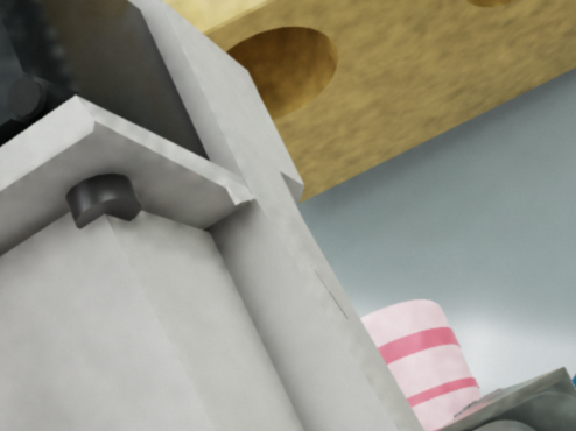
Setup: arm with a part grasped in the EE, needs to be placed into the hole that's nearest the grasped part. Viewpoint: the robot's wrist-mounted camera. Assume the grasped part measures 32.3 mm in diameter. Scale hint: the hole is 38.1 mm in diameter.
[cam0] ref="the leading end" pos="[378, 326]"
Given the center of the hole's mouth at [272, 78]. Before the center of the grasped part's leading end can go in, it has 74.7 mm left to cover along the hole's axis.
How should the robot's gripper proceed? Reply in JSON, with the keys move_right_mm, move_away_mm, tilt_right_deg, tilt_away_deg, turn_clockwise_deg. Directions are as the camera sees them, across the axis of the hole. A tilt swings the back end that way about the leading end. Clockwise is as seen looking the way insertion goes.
{"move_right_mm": 1.7, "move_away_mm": -1.7, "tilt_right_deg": 1, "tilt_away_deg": 1, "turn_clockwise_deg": 0}
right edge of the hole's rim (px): [337, 50]
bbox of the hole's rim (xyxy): [202, 26, 337, 123]
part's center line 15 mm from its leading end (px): [402, 381]
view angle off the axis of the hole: 56°
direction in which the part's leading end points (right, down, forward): [-0.40, -0.88, 0.26]
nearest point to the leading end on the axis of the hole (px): [384, 322]
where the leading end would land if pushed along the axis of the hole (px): [267, 84]
